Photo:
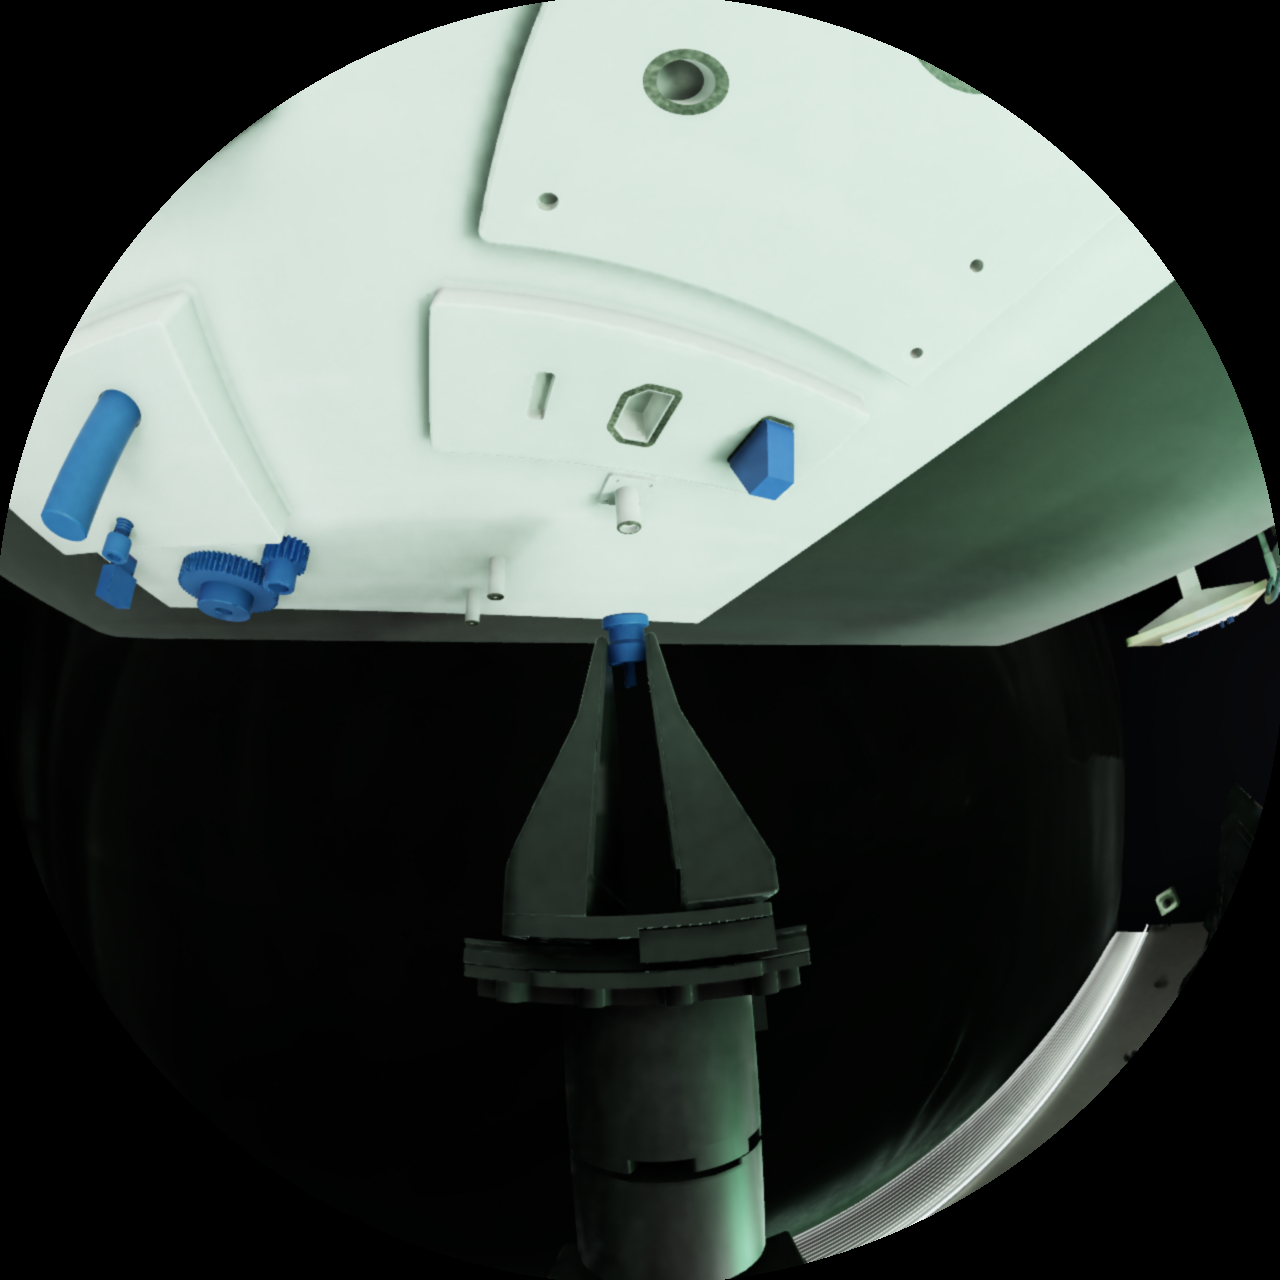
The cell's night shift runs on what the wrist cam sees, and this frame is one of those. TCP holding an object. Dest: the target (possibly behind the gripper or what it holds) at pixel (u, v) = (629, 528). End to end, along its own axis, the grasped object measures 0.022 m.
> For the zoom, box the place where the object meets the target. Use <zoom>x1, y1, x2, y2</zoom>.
<zoom>500, 500, 720, 720</zoom>
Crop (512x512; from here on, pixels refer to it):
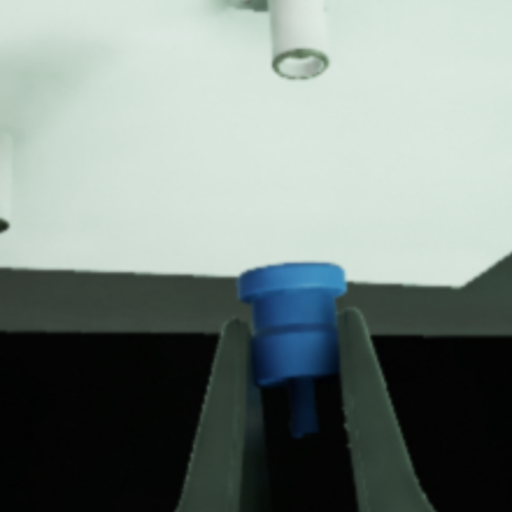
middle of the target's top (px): (300, 66)
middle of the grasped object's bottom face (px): (290, 271)
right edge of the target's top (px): (329, 64)
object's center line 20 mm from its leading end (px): (303, 420)
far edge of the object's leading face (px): (291, 281)
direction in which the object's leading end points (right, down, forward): [-0.09, -0.99, 0.14]
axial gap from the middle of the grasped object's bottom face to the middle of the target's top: 31.7 mm
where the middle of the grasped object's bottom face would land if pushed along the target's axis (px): (276, 67)
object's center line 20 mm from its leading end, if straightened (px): (300, 417)

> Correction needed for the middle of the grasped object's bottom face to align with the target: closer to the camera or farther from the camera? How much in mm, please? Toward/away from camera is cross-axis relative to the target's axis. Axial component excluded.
farther, 0.3 mm

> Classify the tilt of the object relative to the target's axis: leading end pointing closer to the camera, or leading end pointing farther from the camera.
closer

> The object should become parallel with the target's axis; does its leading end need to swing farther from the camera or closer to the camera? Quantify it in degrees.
farther, 8.0°

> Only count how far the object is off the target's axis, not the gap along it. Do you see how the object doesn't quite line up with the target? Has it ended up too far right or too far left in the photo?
It's ended up too far left.

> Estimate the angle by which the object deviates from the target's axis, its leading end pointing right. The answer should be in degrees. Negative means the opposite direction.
-1.0

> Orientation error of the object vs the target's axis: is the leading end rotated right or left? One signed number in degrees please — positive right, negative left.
-1.0
